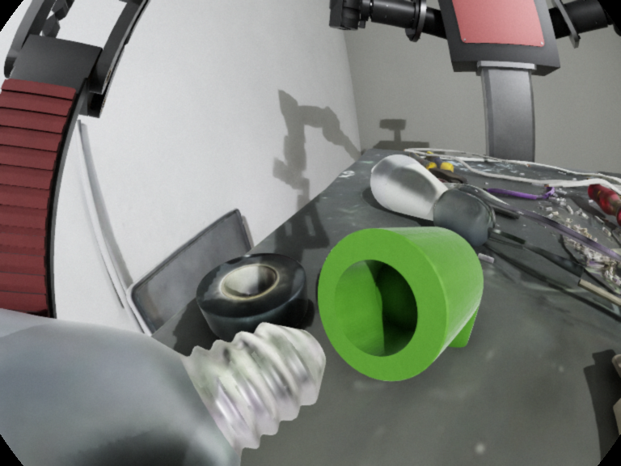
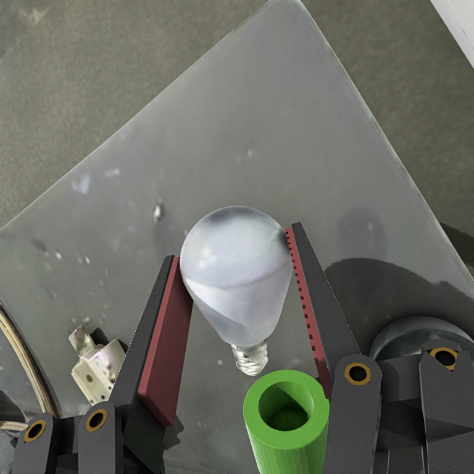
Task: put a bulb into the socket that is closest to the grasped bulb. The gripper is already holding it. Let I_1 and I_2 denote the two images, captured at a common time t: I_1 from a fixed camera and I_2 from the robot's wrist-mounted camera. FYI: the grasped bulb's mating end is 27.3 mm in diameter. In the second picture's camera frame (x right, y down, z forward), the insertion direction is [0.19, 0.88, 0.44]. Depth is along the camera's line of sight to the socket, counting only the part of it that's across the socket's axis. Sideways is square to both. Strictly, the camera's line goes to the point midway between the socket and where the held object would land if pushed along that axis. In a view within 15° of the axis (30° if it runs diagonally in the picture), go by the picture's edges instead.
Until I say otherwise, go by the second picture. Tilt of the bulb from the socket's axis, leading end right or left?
left

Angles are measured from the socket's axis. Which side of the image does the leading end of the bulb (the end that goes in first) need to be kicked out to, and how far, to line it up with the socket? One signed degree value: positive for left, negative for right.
-3°

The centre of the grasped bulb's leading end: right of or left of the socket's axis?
left

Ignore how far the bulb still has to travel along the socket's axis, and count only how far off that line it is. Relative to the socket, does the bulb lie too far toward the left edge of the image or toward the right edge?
It lies too far toward the left edge.

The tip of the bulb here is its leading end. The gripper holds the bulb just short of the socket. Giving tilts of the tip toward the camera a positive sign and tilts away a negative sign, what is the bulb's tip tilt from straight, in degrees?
+12°

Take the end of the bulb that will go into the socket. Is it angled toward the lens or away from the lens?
Toward the lens

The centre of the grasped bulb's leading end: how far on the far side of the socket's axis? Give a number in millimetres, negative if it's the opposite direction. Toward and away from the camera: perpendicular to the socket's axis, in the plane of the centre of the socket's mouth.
-3.6
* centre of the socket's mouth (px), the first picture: (371, 309)
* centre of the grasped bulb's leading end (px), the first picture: (314, 346)
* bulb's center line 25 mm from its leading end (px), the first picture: (184, 415)
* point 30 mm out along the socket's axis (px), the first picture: (292, 340)
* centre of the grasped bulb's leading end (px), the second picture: (253, 372)
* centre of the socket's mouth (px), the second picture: (285, 404)
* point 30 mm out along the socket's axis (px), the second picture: (278, 368)
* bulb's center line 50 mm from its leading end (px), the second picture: (239, 283)
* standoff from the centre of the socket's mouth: 34.6 mm
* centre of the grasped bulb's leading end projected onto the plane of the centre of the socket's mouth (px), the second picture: (263, 415)
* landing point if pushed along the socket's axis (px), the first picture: (409, 302)

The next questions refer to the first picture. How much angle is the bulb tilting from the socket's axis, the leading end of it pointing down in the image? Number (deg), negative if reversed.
-10
